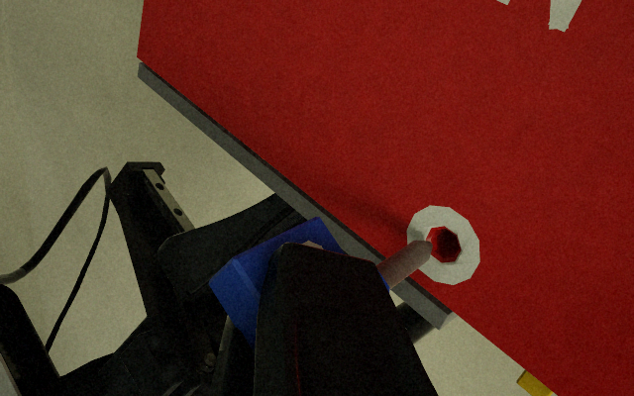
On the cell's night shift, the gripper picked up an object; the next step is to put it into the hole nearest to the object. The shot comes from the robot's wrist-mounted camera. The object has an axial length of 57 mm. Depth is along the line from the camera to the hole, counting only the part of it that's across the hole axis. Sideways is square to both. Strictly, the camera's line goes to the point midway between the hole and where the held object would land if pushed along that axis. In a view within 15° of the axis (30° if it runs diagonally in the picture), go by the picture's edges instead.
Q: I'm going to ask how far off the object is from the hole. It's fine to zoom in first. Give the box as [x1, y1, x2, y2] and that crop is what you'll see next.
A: [340, 150, 490, 300]
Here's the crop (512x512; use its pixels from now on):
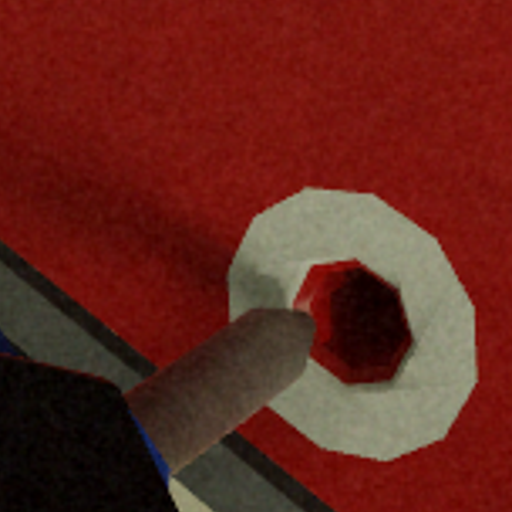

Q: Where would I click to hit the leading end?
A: (303, 323)

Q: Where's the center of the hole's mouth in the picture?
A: (346, 325)

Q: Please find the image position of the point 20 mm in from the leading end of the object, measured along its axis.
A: (156, 428)

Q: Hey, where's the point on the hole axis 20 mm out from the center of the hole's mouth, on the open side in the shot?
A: (191, 417)

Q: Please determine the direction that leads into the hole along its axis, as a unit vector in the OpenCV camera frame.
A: [0.66, -0.24, 0.71]

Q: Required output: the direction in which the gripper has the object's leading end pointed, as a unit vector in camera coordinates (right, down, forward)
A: [0.62, -0.28, 0.73]

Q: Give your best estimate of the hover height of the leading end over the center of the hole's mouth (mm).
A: 1.6 mm

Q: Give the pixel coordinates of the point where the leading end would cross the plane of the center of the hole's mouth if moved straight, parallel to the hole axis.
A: (315, 316)

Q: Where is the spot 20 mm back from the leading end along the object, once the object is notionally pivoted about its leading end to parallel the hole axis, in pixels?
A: (144, 414)

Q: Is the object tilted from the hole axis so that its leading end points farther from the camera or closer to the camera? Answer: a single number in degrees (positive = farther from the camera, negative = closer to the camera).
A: 1

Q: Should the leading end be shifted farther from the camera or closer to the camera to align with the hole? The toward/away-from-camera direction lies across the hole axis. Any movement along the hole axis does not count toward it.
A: closer

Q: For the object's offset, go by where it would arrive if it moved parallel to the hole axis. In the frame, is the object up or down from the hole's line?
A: It's up from the line in the frame.
